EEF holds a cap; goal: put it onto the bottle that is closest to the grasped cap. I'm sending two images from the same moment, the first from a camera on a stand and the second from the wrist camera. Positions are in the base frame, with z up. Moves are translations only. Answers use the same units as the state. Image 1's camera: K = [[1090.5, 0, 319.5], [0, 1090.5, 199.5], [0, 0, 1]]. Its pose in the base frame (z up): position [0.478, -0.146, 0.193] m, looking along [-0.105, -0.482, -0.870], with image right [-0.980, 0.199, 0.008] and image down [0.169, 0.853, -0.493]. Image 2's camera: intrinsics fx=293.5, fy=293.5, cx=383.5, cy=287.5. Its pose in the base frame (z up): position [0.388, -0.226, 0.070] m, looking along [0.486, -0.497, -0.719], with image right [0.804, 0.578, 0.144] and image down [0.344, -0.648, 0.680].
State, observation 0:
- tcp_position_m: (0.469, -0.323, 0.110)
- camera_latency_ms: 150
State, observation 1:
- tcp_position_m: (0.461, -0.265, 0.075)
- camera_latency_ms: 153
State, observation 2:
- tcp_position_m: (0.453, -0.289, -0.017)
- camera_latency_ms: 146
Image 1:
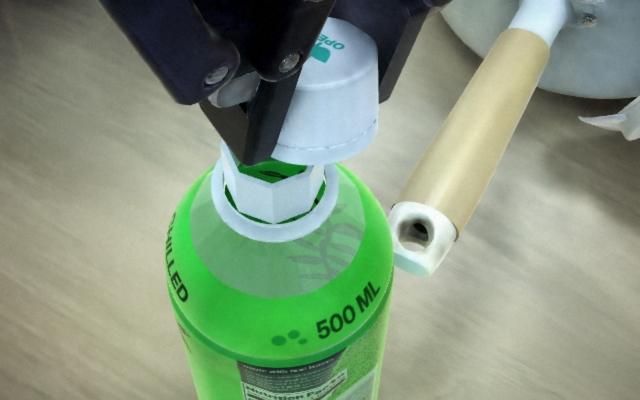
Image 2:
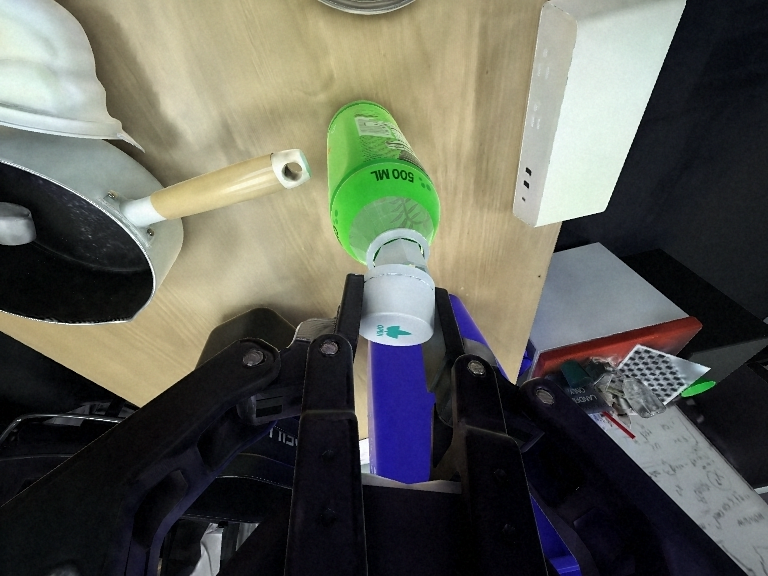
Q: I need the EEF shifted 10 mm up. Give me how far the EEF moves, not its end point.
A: (0.000, 0.000, 0.010)

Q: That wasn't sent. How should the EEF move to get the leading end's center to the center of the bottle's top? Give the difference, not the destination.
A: (0.009, -0.003, -0.010)

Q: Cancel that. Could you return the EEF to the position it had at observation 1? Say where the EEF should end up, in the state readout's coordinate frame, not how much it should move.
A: (0.461, -0.265, 0.075)
